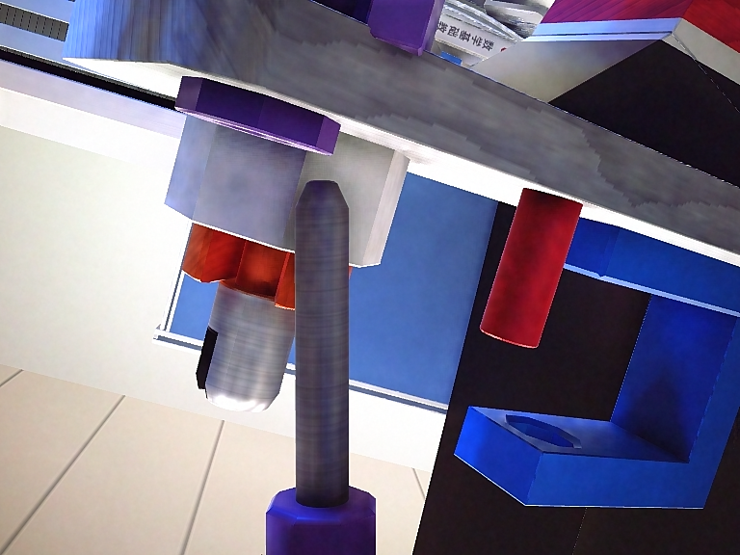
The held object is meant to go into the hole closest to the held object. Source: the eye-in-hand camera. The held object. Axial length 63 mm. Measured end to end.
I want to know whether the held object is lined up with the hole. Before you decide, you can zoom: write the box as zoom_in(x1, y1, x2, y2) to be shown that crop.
zoom_in(60, 70, 490, 500)
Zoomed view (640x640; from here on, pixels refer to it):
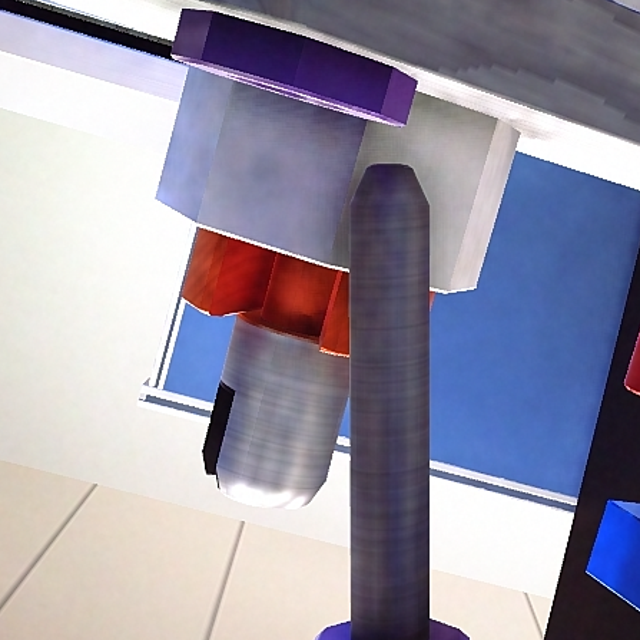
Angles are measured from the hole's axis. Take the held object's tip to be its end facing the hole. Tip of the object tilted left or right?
Left
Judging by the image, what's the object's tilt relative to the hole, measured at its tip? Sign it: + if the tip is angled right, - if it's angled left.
-16°
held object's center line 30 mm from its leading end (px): (390, 510)
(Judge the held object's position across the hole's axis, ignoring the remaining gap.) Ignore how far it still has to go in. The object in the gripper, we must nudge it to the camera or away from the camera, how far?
To the camera, 4.4 mm.
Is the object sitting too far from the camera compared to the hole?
Yes
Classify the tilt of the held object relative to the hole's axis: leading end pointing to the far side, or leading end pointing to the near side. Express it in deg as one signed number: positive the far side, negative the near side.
5
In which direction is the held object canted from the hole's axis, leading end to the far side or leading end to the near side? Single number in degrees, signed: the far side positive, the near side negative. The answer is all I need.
5
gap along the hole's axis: 3.3 mm
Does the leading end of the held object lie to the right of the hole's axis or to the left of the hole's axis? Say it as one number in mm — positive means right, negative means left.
9.5
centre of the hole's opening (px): (289, 93)
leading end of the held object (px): (389, 165)
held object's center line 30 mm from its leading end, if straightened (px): (297, 492)
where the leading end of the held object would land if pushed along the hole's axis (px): (399, 128)
